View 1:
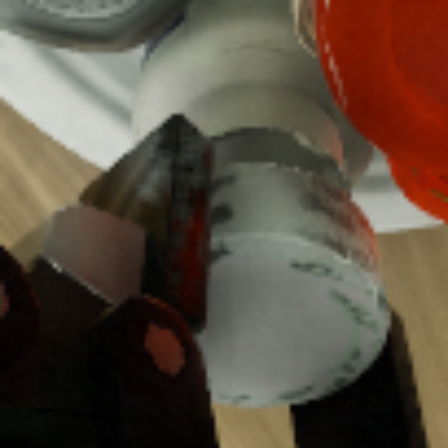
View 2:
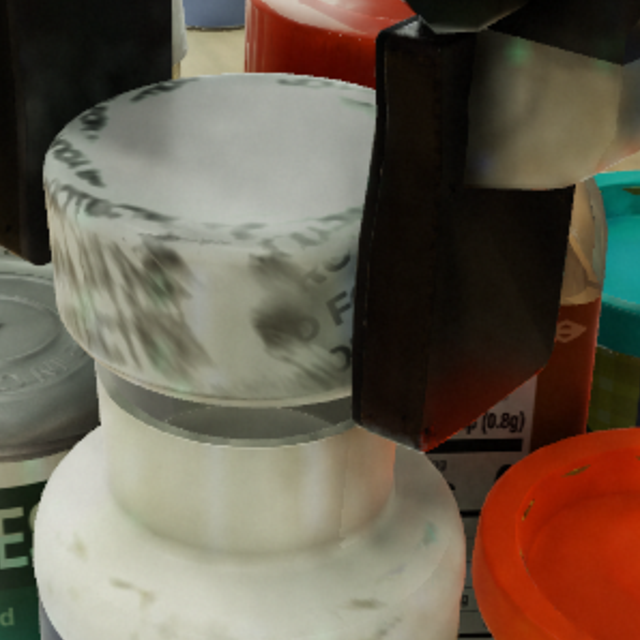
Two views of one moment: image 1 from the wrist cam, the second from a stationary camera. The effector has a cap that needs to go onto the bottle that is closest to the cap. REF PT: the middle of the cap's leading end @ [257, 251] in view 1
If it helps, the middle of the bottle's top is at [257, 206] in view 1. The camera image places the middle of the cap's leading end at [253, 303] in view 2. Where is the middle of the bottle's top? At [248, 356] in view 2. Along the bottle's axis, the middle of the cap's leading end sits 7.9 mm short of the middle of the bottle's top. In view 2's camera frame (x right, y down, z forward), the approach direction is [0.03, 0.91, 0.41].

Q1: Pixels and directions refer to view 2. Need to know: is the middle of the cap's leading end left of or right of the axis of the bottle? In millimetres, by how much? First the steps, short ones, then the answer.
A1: Leading end at [253, 303], bottle at [248, 356]
Gap along the axis ≈ 7.9 mm
Pushed straight on, it lands at [252, 371]
Its miss has a component of 4.2 px right
Scale that way ≈ 9.95 px/mm
Offset = 4.2 / 9.95 = 0.4 mm
Answer: Right, 0.4 mm
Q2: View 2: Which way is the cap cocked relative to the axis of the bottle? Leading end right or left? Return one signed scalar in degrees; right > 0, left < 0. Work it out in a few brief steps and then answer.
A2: Leading end at [253, 303]
10 mm back along its center line: [252, 213]
If it were straight, that would be at [253, 212]
The difference has a component of 1.0 px left
At about 10.54 px/mm, that's 1.0 / 10.54 = 0.1 mm
Its back end leans asin(0.1 / 10) = 1° that way, so its leading end points right
Answer: 1
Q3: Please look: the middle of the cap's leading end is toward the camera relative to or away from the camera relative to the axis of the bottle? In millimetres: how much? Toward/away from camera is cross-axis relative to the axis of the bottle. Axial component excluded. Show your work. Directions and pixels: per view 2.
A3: View 2: leading end at [253, 303], bottle at [248, 356]
View 1: leading end at [257, 251], bottle at [257, 206]
Let g be the gap along the axis, d the offset away from view 2's camera, and s the offset to the right in view 2
s ≈ 0.4 mm
In view 2 it looks 5.2 mm out along the axis: 0.85 g + 0.53 d = 5.2
In view 1 it looks 7.2 mm out along the axis: 0.65 g - 0.75 d + 0.11 s = 7.2
Solving: g = 7.8 mm, d = -2.8 mm
Answer: Toward, 2.8 mm
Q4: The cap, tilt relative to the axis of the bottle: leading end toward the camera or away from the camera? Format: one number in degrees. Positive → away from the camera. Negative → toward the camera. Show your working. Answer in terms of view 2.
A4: Leading end at [253, 303]
10 mm back along its center line: [252, 213]
If it were straight, that would be at [253, 212]
The difference has a component of 1.1 px toward the camera
At about 4.72 px/mm, that's 1.1 / 4.72 = 0.2 mm
Its back end leans asin(0.2 / 10) = 1° that way, so its leading end points away from the camera
Answer: 1
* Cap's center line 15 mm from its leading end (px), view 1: [256, 323]
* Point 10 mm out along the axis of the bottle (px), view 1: [257, 248]
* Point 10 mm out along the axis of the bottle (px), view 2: [249, 270]
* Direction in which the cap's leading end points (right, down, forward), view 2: [0.04, 0.90, 0.43]
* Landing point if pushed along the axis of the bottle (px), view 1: [257, 219]
